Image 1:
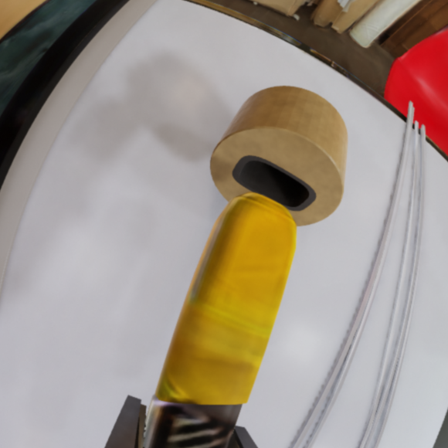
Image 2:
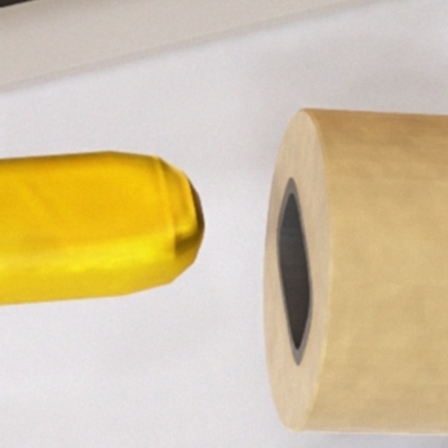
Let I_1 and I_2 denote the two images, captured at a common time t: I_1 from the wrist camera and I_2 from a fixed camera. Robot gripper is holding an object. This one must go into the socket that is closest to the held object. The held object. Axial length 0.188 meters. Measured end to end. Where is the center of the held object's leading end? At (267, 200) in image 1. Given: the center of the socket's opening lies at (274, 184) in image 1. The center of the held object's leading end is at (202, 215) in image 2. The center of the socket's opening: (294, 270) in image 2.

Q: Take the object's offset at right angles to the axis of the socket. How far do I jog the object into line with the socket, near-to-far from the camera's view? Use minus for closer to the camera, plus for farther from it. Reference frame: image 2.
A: +4.8 mm

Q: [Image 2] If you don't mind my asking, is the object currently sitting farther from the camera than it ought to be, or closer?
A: closer

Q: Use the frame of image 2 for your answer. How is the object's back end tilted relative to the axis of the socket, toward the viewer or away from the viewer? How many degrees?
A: away, 3 degrees

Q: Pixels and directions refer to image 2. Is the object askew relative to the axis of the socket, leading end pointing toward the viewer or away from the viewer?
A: toward
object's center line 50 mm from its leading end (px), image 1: (222, 338)
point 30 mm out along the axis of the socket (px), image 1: (254, 242)
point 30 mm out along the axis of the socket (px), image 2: (129, 264)
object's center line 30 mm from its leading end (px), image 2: (32, 229)
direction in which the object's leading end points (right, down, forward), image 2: [0.97, -0.09, 0.22]
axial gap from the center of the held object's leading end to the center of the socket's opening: 18.0 mm
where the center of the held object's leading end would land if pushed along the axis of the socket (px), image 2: (301, 219)
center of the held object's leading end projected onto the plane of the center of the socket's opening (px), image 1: (278, 168)

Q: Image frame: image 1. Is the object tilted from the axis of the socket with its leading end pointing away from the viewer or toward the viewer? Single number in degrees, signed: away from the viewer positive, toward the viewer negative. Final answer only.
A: -8

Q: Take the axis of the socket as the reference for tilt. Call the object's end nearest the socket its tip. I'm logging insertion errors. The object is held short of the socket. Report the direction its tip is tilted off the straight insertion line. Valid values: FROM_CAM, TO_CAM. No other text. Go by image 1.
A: TO_CAM
